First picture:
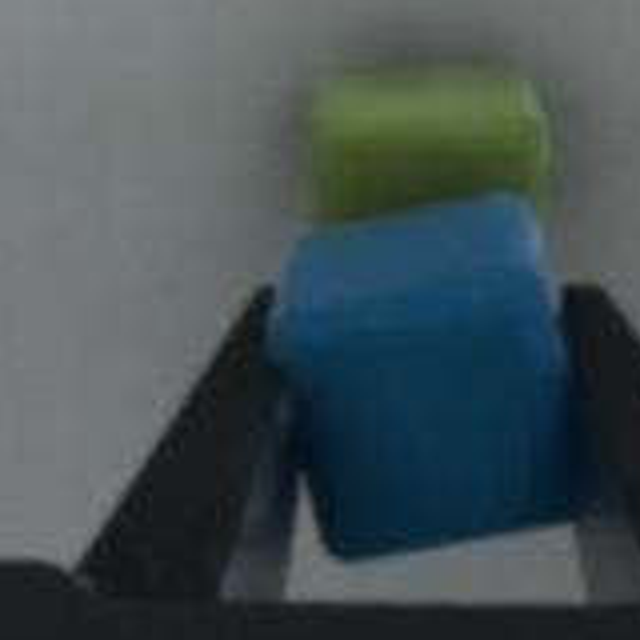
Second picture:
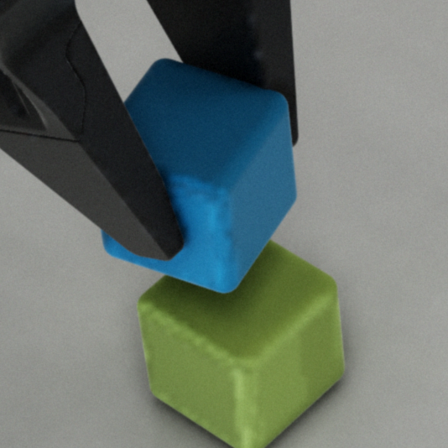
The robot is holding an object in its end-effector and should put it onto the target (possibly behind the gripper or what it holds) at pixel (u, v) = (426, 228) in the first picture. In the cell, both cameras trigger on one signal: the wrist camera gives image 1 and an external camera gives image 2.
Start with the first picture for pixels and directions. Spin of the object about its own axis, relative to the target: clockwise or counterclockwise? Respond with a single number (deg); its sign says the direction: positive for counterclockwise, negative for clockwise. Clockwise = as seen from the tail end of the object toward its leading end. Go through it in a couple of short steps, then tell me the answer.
Across its leading end, its midline runs from (312, 341) to (546, 293)
Matched to the target, that would run from (309, 313) to (549, 322)
So it's rolled about 14° counterclockwise
Final answer: 14
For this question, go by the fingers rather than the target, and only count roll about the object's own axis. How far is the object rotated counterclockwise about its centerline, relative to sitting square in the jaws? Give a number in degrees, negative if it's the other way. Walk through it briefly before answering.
Across its leading end, its midline runs from (312, 341) to (546, 293)
Square in the fingers, that would run from (309, 318) to (549, 317)
So it's rolled about 12° counterclockwise
Final answer: 12
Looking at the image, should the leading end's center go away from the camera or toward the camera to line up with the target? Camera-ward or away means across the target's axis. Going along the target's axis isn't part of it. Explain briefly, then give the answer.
The first picture: leading end at (428, 318), target at (426, 228)
The second picture: leading end at (201, 229), target at (235, 286)
Let g be the gap along the axis, d the offset away from the first picture's camera, and s the offset to the right in the first picture
s ≈ -0.3 mm
In the first picture it looks 9.6 mm out along the axis: 0.33 g + 0.94 d = 9.6
In the second picture it looks 10.5 mm out along the axis: 0.67 g + 0.51 d - 0.54 s = 10.5
Solving: g = 10.4 mm, d = 6.5 mm
Final answer: Toward
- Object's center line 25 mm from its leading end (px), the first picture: (431, 423)
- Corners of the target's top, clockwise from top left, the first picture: (315, 120), (544, 125), (534, 334), (313, 327)
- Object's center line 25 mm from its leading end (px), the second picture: (187, 125)
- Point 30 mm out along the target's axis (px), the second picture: (219, 166)
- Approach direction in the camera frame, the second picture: [0.09, 0.65, 0.76]
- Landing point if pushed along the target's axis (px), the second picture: (207, 270)
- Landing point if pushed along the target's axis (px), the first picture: (426, 282)
